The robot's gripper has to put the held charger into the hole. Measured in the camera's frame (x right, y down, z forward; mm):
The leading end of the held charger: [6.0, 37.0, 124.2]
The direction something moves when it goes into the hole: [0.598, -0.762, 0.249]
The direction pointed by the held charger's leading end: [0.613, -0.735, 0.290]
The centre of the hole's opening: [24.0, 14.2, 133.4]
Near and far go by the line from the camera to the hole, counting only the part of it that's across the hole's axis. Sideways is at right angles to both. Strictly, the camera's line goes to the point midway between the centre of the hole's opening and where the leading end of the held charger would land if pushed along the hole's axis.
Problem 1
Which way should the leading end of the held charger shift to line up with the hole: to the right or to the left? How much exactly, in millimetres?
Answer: left, 0.3 mm
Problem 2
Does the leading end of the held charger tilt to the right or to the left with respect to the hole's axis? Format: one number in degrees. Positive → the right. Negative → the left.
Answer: 1
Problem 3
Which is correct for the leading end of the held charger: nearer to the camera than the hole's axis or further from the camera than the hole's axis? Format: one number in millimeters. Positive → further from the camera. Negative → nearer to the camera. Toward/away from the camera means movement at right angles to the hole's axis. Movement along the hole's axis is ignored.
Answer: -1.6
